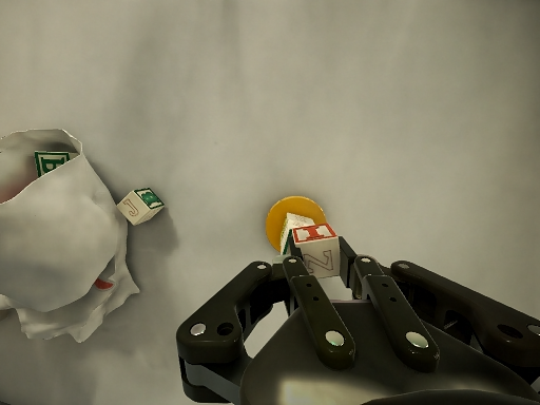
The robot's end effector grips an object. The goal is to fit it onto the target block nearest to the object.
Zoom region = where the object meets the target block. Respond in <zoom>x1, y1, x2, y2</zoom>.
<zoom>250, 170, 370, 290</zoom>
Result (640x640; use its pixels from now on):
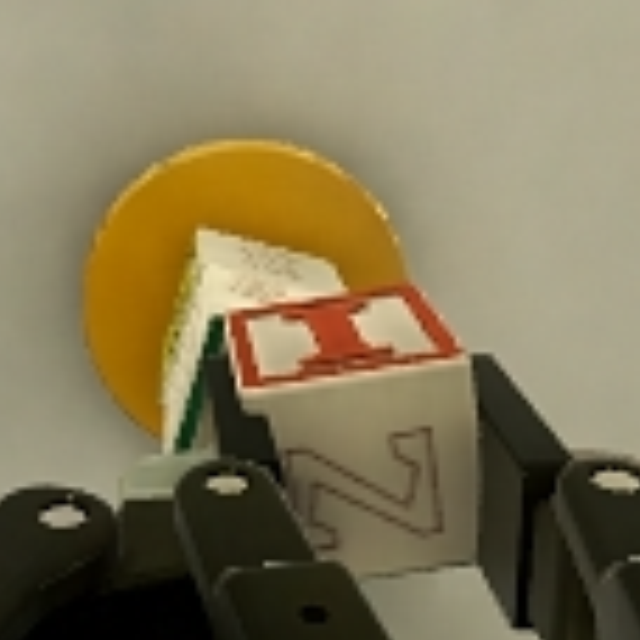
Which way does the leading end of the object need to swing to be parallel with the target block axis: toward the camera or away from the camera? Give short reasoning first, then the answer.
If it were straight, the object would be seen about 22° from end-on
It's seen about 26° from end-on
Its back end leans 26 - 22 = 4° away from the camera, so its leading end points toward the camera
Answer: away
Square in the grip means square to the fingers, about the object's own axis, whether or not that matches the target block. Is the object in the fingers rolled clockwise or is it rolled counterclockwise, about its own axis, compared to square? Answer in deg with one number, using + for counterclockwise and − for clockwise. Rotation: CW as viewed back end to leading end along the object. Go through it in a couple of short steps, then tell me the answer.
Across its leading end, its midline runs from (236, 399) to (426, 370)
Square in the fingers, that would run from (235, 385) to (426, 384)
So it's rolled about 9° counterclockwise
Answer: 9
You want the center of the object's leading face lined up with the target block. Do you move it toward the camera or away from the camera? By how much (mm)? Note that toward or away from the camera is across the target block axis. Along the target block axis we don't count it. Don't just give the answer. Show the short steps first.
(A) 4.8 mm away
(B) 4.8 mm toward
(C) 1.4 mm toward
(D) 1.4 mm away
Leading end at (330, 385), target block at (275, 419)
Gap along the axis ≈ 3.5 mm
Pushed straight on, it lands at (327, 377)
Its miss has a component of 28.2 px toward the camera
Scale that way ≈ 5.87 px/mm
Offset = 28.2 / 5.87 = 4.8 mm
Answer: A
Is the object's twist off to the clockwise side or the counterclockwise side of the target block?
counterclockwise
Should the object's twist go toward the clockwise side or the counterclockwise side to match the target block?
clockwise
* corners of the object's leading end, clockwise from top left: (221, 310), (415, 279), (437, 458), (250, 485)
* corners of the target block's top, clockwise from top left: (209, 309), (393, 357), (339, 526), (161, 479)
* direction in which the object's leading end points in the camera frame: [0.03, -0.23, 0.97]
